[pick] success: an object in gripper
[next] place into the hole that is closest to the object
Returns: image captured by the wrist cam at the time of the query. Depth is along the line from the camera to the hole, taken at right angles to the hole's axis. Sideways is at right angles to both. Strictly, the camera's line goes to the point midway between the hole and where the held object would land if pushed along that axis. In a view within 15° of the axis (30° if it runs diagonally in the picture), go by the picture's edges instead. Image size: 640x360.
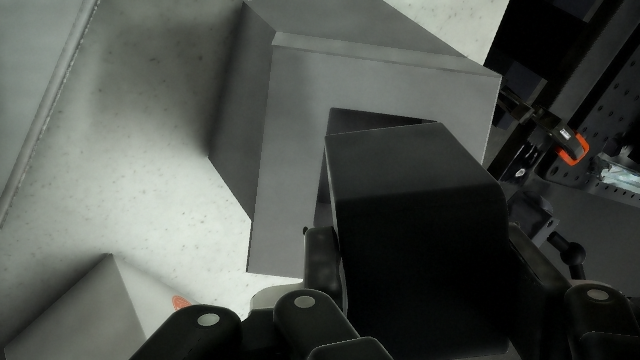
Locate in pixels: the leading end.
[386, 188]
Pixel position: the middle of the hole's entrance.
[374, 175]
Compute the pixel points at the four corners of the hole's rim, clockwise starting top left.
[330, 106], [438, 120], [415, 239], [312, 226]
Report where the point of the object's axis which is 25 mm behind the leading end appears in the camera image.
[396, 214]
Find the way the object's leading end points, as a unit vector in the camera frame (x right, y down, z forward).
[-0.03, -0.32, 0.95]
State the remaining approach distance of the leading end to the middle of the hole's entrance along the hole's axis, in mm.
34.8 mm
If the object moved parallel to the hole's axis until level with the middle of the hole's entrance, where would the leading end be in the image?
[375, 160]
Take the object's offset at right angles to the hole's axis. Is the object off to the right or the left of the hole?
It's off to the right.
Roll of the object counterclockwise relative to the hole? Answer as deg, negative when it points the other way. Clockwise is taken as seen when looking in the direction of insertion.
14
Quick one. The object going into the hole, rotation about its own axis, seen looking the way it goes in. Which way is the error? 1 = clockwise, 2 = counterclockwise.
2
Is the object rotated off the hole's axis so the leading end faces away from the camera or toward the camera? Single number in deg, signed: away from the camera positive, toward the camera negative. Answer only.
0
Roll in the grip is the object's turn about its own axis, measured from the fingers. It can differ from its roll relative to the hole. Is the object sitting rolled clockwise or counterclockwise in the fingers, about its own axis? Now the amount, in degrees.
counterclockwise, 6°
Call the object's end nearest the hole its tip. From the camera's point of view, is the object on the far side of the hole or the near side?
The near side
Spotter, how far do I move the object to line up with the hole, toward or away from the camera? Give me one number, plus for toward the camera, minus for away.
-5.7 mm
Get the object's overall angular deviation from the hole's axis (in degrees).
0°
